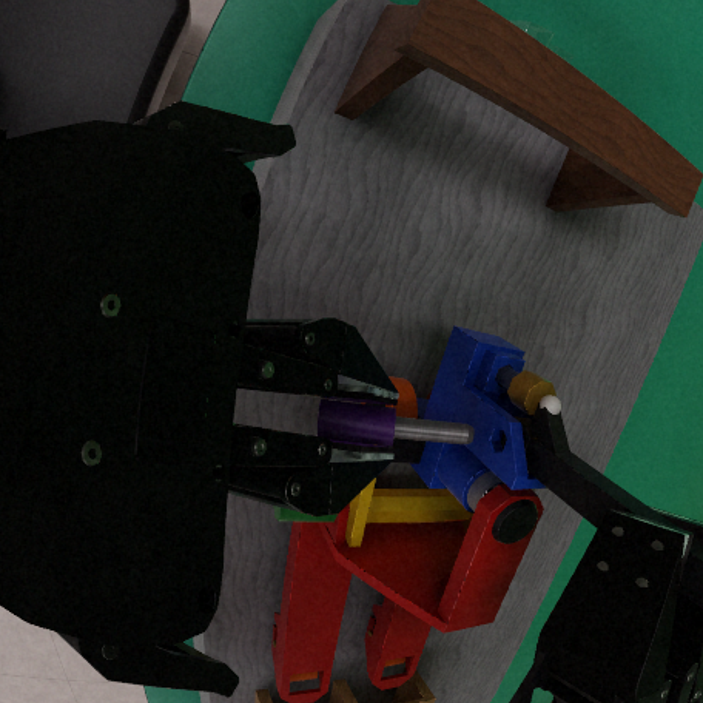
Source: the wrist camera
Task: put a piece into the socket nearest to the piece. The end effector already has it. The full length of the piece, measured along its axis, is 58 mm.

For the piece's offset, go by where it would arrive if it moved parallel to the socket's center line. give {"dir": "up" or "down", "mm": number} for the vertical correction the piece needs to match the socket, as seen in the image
{"dir": "down", "mm": 1.3}
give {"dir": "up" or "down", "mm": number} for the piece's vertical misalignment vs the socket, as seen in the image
{"dir": "up", "mm": 1.3}
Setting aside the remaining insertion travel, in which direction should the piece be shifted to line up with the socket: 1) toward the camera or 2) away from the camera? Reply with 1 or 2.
1
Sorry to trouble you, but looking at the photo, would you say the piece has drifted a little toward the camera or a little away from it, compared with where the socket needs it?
away
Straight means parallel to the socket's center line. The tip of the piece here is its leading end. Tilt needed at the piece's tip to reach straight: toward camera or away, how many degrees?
Away, 22.3°
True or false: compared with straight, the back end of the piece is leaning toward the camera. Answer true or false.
false
